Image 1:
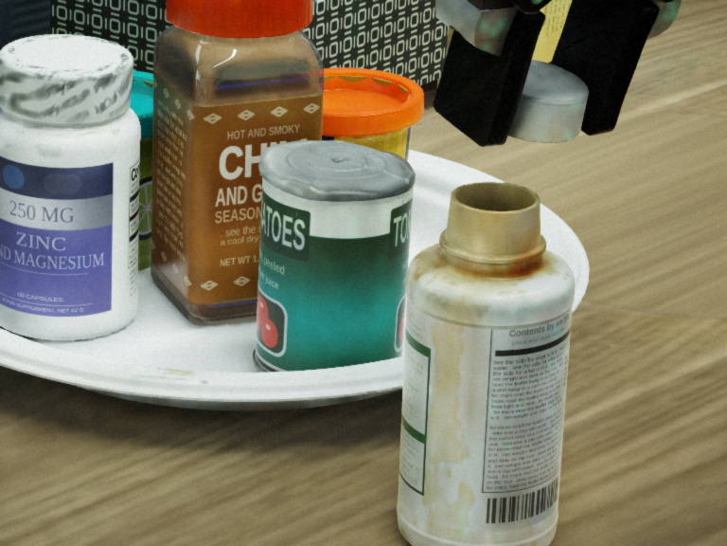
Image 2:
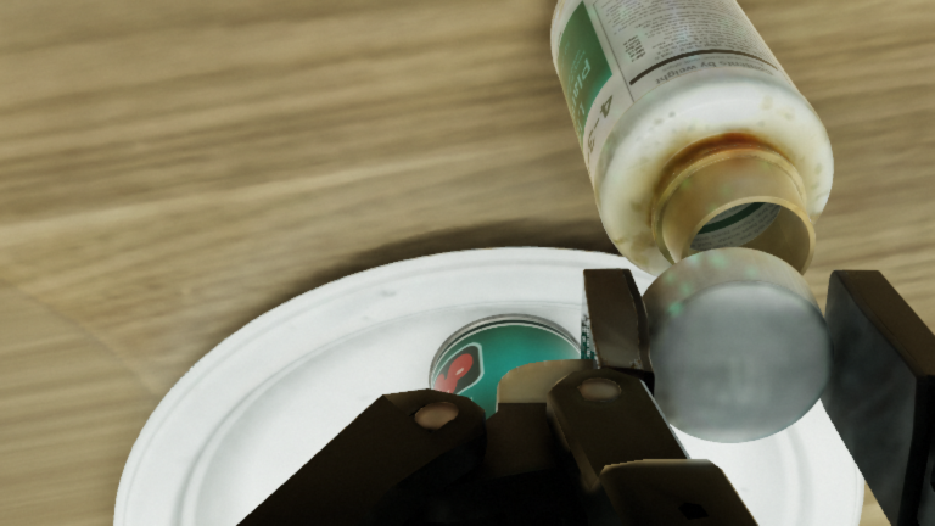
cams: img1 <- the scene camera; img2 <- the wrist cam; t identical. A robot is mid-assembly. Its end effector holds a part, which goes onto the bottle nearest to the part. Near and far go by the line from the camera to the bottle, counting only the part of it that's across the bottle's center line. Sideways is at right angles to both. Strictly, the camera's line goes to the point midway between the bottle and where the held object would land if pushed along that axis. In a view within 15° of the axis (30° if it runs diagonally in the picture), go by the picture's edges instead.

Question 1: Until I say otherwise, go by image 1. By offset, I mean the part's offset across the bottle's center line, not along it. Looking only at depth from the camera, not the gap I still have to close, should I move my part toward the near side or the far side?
Toward the near side.
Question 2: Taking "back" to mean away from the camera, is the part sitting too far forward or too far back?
too far back
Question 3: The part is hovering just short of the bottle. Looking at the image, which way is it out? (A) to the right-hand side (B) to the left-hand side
A
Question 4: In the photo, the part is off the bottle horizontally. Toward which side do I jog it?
The left side
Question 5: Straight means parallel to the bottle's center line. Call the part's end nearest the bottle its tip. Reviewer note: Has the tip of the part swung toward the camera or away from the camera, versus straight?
The tip has swung 3.9° away from the camera.
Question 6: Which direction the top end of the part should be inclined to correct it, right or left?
It should be inclined to the left.
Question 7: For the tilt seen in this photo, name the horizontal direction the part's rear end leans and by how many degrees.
Right, 9.6°
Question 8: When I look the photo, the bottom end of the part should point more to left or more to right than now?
right
